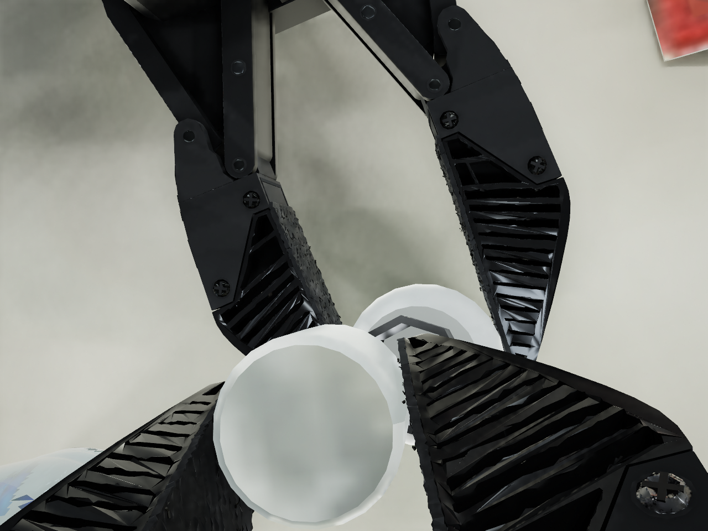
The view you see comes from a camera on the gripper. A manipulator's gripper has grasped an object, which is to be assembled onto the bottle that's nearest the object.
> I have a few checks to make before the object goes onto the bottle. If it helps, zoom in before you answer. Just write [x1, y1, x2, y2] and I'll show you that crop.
[130, 101, 560, 531]
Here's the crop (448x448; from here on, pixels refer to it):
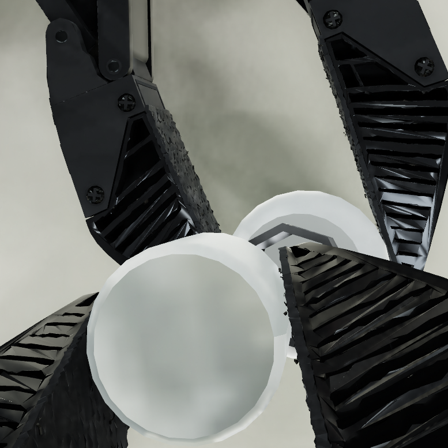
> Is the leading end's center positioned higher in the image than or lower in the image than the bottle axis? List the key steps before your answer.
Leading end at (212, 313), bottle at (287, 284)
Gap along the axis ≈ 8.9 mm
Pushed straight on, it lands at (222, 308)
Its miss has a component of 25.0 px toward the bottom of the picture
Scale that way ≈ 5.67 px/mm
Offset = 25.0 / 5.67 = 4.4 mm
Final answer: Lower
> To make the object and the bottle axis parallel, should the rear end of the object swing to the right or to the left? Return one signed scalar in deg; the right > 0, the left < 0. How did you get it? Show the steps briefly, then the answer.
Leading end at (212, 313)
20 mm back along its center line: (191, 336)
If it were straight, that would be at (183, 326)
The difference has a component of 8.1 px to the right
At about 6.95 px/mm, that's 8.1 / 6.95 = 1.2 mm
Its rear end leans asin(1.2 / 20) = 3° that way, so its leading end points to the left
Final answer: -3
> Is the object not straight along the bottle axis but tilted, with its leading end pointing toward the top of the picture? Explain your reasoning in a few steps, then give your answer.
Leading end at (212, 313)
20 mm back along its center line: (191, 336)
If it were straight, that would be at (183, 326)
The difference has a component of 9.4 px toward the bottom of the picture
At about 7.27 px/mm, that's 9.4 / 7.27 = 1.3 mm
Its rear end leans asin(1.3 / 20) = 4° that way, so its leading end points toward the top of the picture
Final answer: Yes
